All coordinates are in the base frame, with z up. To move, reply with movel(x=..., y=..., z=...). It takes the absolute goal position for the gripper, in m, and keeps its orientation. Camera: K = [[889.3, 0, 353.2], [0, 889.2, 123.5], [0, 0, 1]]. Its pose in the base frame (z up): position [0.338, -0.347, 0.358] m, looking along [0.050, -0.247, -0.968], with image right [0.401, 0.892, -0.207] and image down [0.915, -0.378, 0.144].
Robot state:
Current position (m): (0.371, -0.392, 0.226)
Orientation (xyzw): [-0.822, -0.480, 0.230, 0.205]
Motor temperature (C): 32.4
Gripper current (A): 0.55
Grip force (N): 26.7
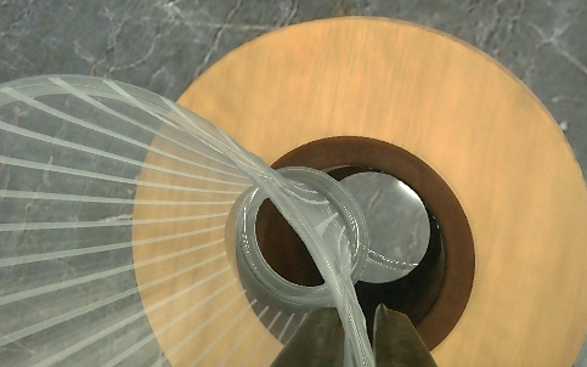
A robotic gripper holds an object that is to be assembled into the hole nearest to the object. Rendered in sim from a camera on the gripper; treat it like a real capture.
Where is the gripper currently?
(0.371, -0.392, 0.226)

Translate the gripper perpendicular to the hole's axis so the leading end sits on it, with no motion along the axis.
movel(x=0.383, y=-0.388, z=0.226)

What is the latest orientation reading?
[-0.822, -0.480, 0.230, 0.205]
